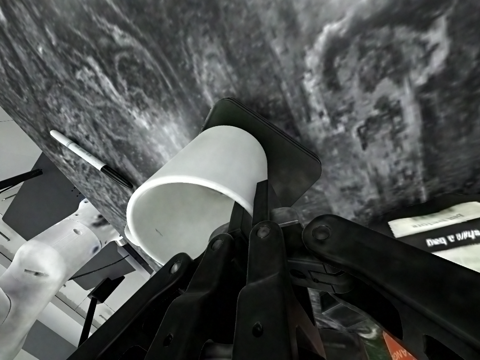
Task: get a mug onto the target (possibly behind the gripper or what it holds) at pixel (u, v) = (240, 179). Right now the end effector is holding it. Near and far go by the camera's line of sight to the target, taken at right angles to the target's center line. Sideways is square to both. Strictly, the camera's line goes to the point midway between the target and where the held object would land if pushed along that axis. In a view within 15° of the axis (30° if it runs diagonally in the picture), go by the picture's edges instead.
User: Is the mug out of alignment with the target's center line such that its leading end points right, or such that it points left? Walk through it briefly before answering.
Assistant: Leading end at [227, 164]
50 mm back along its center line: [215, 192]
If it were straight, that would be at [209, 189]
The difference has a component of 6.8 px right
At about 1.29 px/mm, that's 6.8 / 1.29 = 5.3 mm
Its tail end leans asin(5.3 / 50) = 6° that way, so its leading end points left
So: left

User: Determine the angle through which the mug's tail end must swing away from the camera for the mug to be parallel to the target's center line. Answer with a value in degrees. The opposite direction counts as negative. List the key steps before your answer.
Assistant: Leading end at [227, 164]
50 mm back along its center line: [215, 192]
If it were straight, that would be at [209, 189]
The difference has a component of 0.4 px away from the camera
At about 1.02 px/mm, that's 0.4 / 1.02 = 0.4 mm
Its tail end leans asin(0.4 / 50) = 0° that way
So: 0

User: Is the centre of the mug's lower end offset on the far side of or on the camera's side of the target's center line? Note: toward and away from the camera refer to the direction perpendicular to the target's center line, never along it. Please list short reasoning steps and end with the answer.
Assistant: Leading end at [227, 164], target at [240, 179]
Gap along the axis ≈ 11.2 mm
Pushed straight on, it lands at [230, 160]
Its miss has a component of 11.5 px towards the camera
Scale that way ≈ 0.81 px/mm
Offset = 11.5 / 0.81 = 14.2 mm
So: camera's side

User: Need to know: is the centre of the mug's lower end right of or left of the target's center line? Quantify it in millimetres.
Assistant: left, 20.5 mm

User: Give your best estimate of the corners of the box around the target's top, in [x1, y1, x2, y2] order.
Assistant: [173, 92, 330, 240]

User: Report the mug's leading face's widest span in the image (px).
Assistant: 79 px

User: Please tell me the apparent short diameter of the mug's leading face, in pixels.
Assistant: 69 px

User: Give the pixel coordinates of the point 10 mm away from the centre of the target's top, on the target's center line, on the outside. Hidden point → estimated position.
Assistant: [238, 184]

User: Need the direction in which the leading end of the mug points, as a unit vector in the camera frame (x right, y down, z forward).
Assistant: [0.13, -0.51, 0.85]
